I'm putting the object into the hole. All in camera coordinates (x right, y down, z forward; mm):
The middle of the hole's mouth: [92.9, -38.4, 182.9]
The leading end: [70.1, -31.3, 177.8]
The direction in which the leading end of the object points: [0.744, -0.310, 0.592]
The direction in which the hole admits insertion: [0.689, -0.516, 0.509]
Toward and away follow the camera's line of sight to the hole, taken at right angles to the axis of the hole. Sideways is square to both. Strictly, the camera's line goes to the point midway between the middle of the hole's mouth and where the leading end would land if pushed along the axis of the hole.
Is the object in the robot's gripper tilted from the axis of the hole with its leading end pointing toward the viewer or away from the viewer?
Away
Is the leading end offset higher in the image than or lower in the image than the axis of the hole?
Higher
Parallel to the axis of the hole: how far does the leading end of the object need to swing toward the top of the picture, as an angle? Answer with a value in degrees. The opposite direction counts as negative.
10
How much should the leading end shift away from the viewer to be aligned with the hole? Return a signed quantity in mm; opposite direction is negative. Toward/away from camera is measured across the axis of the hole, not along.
-5
